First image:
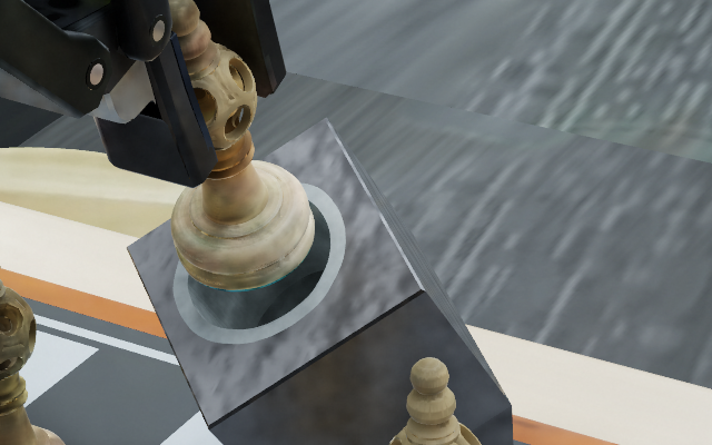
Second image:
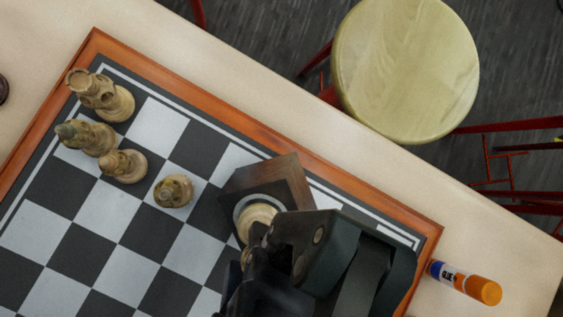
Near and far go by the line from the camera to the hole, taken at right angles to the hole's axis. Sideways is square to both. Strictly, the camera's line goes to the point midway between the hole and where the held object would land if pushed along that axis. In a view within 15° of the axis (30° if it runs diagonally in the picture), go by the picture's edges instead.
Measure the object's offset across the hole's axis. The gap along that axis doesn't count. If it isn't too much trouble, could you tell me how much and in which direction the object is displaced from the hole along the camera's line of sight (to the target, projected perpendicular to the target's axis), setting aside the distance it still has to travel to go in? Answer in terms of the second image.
2 mm toward the camera
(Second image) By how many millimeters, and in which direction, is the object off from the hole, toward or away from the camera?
2 mm toward the camera
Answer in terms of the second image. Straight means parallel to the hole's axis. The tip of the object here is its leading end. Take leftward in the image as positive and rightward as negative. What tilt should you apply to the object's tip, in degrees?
-11°
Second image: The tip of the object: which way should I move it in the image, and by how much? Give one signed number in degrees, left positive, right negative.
-11°
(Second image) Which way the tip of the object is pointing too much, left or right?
It points too much to the left.
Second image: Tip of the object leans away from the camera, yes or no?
Yes
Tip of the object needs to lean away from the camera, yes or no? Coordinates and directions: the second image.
No
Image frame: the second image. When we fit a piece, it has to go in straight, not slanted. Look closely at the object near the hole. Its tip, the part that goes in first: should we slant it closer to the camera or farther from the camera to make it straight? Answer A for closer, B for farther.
A
